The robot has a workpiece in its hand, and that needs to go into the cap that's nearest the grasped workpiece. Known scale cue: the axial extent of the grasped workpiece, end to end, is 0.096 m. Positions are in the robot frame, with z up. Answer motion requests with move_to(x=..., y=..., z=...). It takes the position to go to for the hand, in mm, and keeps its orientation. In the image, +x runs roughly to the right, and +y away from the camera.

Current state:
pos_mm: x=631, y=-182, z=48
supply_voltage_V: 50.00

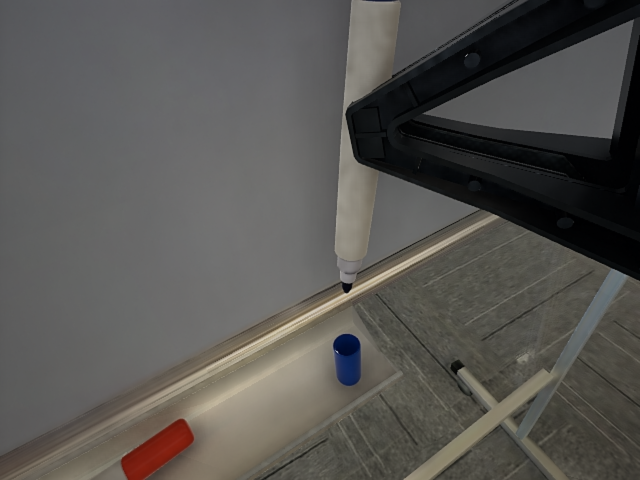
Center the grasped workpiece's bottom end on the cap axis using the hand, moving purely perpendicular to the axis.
move_to(x=631, y=-192, z=48)
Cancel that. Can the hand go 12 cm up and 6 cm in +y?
move_to(x=631, y=-122, z=168)
